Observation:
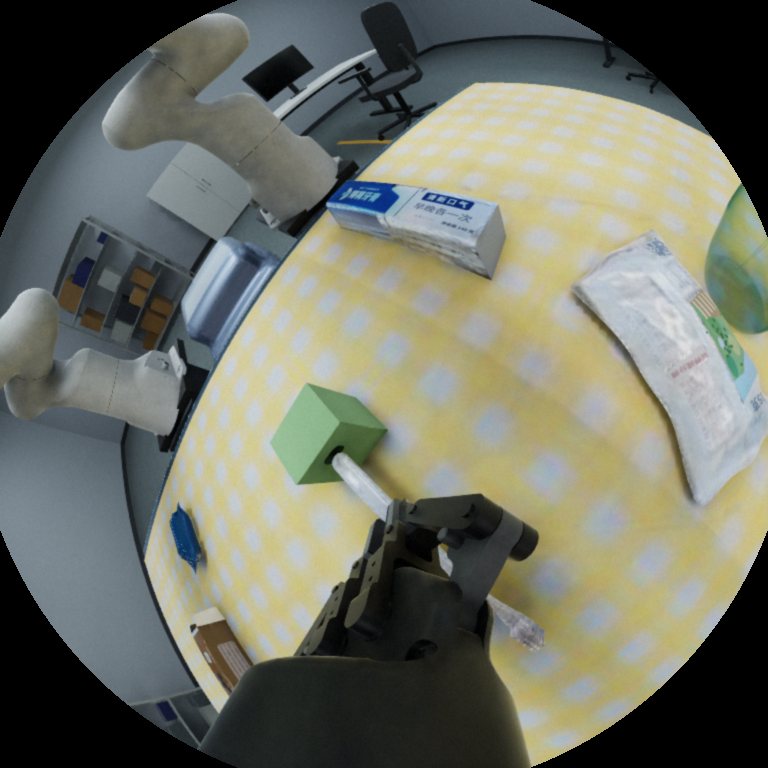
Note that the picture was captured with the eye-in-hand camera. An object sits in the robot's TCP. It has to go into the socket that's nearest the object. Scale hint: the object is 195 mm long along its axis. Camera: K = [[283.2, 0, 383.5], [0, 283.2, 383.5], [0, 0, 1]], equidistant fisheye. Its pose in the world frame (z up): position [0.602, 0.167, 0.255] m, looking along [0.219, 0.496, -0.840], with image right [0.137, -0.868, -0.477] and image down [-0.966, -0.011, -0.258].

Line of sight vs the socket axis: 61°
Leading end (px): (335, 455)

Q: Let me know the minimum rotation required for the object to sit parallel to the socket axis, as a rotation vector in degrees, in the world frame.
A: [-3, 2, 0]
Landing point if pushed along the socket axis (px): (334, 454)
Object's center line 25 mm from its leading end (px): (357, 480)
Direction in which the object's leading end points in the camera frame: [-0.67, -0.57, 0.47]
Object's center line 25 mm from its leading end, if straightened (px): (355, 480)
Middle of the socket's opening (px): (334, 455)

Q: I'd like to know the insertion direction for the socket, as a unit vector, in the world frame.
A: [0.57, 0.82, 0.00]

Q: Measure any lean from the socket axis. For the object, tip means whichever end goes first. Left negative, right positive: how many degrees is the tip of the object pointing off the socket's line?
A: -2°

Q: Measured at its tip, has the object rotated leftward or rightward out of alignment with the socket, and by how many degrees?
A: Leftward, 2°

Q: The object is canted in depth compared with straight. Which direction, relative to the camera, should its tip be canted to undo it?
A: Away from the camera

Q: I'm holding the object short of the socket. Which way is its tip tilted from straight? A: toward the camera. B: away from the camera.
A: A

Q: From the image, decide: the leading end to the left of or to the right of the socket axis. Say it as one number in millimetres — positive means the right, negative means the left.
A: +0.5
